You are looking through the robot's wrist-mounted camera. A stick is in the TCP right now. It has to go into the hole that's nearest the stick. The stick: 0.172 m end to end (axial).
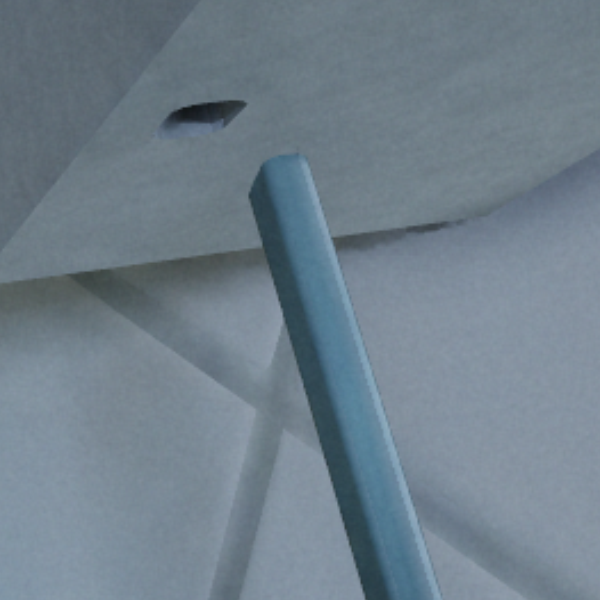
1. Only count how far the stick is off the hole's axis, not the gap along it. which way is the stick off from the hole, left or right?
right

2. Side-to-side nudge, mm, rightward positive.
-3.5 mm

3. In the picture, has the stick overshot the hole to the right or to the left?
It has overshot to the right.

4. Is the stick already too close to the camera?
Yes

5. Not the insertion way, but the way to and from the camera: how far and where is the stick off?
3.2 mm too close to the camera

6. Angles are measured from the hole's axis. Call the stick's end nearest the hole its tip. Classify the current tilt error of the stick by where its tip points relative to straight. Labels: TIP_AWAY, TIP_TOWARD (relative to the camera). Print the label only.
TIP_AWAY

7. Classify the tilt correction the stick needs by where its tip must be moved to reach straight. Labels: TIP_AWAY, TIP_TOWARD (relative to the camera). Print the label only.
TIP_TOWARD

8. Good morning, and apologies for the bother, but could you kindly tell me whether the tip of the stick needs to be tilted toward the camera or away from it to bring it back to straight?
Toward

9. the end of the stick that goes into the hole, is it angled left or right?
left
